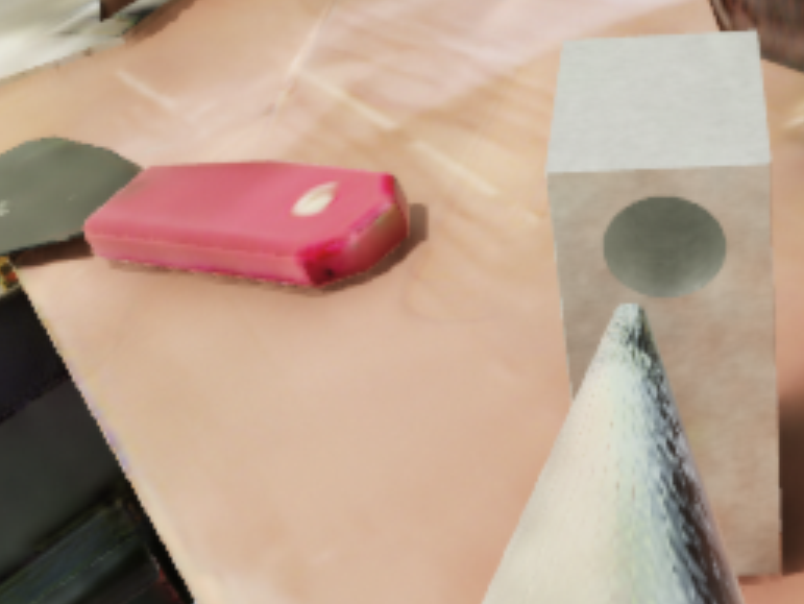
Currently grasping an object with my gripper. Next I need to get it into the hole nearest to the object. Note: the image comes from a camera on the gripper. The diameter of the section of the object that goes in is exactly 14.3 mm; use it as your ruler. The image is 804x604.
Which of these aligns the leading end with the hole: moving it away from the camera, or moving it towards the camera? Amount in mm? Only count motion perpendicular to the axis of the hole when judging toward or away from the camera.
away, 4.5 mm
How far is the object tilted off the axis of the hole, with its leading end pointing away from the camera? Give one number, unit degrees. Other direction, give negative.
+1
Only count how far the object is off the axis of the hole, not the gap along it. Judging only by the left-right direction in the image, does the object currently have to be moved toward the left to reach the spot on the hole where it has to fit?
No
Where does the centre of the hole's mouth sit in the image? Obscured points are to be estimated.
(664, 248)
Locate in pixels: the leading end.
(630, 307)
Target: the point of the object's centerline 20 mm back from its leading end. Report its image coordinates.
(625, 417)
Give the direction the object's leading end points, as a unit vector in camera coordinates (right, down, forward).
[0.07, -0.48, 0.88]
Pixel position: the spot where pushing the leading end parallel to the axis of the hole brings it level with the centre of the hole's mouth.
(634, 218)
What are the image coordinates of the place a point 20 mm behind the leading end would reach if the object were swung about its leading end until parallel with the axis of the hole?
(626, 419)
